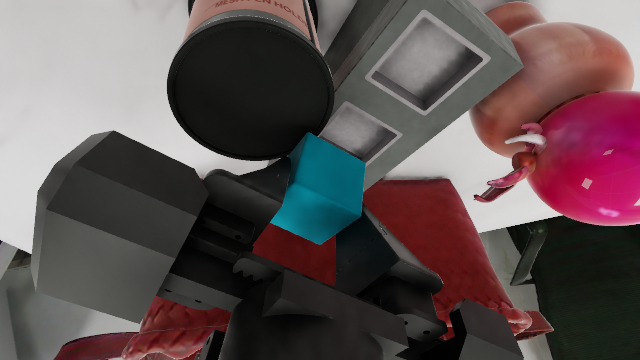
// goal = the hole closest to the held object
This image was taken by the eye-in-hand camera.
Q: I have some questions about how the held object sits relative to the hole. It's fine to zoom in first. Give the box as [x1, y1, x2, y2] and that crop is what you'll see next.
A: [160, 30, 410, 280]
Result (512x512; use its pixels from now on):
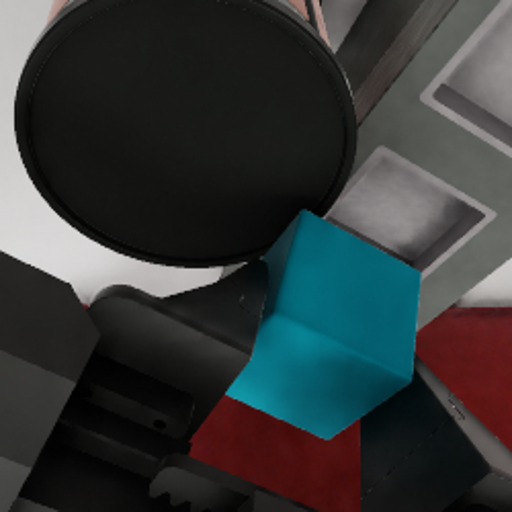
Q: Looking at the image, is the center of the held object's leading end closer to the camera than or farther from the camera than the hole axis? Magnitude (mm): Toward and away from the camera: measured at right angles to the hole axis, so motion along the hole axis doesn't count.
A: closer, 5.4 mm
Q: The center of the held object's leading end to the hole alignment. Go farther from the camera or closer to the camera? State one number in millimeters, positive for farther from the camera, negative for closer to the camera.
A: 5.4
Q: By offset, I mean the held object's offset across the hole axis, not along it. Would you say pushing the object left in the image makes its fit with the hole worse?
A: Yes
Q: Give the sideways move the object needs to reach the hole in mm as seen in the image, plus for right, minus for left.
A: +18.6 mm
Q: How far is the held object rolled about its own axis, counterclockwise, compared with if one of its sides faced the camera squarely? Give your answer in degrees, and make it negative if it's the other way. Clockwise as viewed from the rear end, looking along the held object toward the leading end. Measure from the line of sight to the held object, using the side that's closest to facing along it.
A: -21
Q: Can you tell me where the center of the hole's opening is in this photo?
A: [397, 223]
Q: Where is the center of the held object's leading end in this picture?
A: [327, 278]
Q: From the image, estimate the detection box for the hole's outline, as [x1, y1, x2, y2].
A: [314, 149, 486, 285]
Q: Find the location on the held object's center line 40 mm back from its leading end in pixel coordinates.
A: [300, 383]
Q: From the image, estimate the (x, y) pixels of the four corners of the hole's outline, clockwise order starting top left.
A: [384, 149], [486, 215], [406, 285], [314, 231]
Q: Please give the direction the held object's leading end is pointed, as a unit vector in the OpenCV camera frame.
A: [0.18, -0.73, 0.66]
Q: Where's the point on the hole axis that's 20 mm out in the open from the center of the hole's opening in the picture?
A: [390, 262]
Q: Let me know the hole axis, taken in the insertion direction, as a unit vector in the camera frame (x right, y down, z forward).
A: [0.18, -0.73, 0.66]
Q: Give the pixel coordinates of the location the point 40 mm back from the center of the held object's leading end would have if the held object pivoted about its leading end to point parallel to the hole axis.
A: [300, 383]
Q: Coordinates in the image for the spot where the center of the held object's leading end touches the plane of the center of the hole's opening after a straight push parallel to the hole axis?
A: [347, 201]
